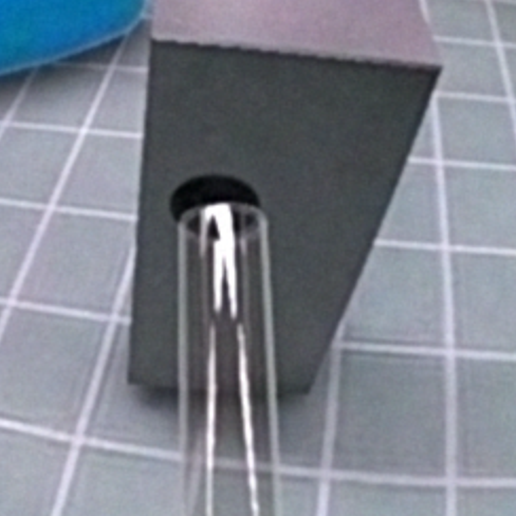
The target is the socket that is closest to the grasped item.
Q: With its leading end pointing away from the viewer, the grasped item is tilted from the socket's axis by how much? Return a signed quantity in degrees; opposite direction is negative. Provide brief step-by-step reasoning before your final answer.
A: If it were straight, the grasped item would be seen about 48° from end-on
It's seen about 64° from end-on
Its rear end leans 64 - 48 = 16° away from the viewer, so its leading end points toward the viewer
Answer: -16
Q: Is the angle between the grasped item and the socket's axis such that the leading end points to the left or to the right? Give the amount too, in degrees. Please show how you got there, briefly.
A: Leading end at (223, 222)
50 mm back along its center line: (229, 447)
If it were straight, that would be at (224, 425)
The difference has a component of 5.5 px to the right
At about 5.31 px/mm, that's 5.5 / 5.31 = 1.0 mm
Its rear end leans asin(1.0 / 50) = 1° that way, so its leading end points to the left
Answer: 1 deg left
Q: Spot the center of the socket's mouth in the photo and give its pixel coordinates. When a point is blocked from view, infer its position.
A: (214, 206)
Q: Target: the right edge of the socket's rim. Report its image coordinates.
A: (260, 206)
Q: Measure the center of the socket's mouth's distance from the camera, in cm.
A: 17.2 cm
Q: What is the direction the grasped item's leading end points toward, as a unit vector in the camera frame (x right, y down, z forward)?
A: [-0.03, -0.83, 0.56]
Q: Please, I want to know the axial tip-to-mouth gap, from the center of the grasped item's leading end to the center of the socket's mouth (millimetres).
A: 4.7
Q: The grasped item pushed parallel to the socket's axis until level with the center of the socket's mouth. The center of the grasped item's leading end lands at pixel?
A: (222, 207)
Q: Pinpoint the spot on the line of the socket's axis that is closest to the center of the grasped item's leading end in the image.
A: (214, 222)
